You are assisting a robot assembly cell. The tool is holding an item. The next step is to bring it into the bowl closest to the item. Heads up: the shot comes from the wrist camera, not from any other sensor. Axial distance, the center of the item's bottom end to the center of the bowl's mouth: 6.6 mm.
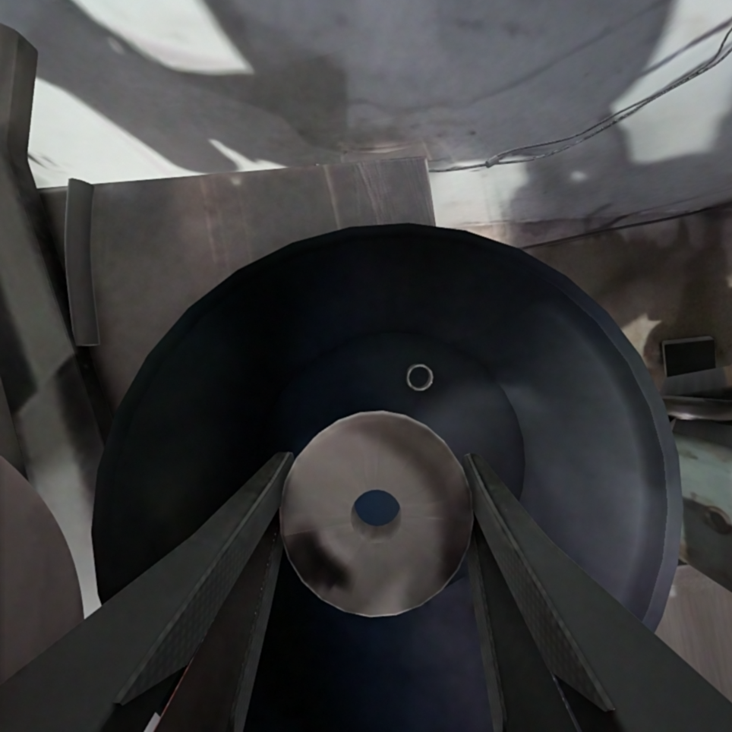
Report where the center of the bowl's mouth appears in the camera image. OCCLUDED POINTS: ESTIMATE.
(408, 519)

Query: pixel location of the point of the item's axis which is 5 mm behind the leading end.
(376, 509)

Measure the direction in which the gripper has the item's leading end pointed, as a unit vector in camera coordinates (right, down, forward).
[0.00, 0.09, 1.00]

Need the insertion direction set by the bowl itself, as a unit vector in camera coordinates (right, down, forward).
[-0.07, -0.01, 1.00]

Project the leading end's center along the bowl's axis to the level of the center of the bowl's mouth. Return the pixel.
(376, 491)

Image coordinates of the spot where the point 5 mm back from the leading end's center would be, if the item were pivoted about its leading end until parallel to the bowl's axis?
(377, 511)

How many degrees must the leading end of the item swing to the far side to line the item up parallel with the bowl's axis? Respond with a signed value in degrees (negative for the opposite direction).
-6

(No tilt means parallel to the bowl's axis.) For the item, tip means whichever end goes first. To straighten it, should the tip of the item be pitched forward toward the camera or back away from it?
The tip should be pitched forward toward the camera.

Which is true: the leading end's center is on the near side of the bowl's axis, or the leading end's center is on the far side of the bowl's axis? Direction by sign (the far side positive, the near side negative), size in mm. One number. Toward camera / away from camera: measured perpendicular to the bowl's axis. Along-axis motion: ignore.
-11.1

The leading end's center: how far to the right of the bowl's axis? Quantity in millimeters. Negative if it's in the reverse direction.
-8.8

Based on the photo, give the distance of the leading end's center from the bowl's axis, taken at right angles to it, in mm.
14.1
